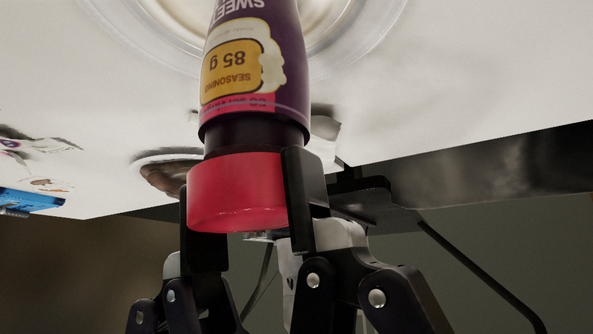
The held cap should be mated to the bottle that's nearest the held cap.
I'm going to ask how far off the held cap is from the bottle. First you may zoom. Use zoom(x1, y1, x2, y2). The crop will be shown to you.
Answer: zoom(190, 70, 420, 300)
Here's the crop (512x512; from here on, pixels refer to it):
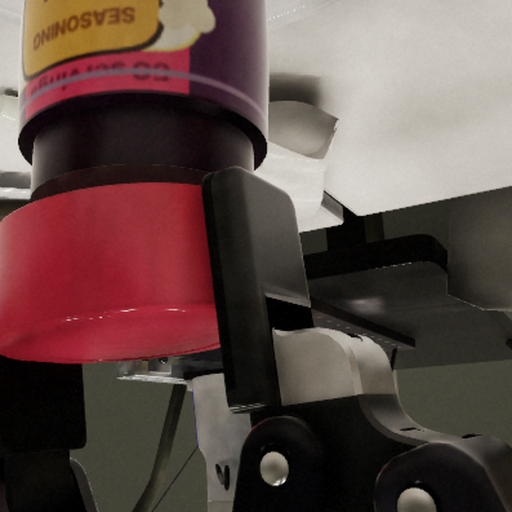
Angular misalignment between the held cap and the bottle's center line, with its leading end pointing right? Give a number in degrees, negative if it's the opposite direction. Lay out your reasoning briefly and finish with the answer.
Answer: Leading end at [132, 232]
20 mm back along its center line: [140, 339]
If it were straight, that would be at [130, 340]
The difference has a component of 9.7 px right
At about 5.68 px/mm, that's 9.7 / 5.68 = 1.7 mm
Its tail end leans asin(1.7 / 20) = 5° that way, so its leading end points left
=> -5
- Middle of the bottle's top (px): [144, 209]
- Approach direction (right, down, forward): [-0.03, -0.94, 0.33]
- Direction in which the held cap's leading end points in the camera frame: [-0.12, -0.94, 0.32]
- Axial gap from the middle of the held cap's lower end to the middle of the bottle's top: 4.7 mm
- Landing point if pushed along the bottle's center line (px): [133, 209]
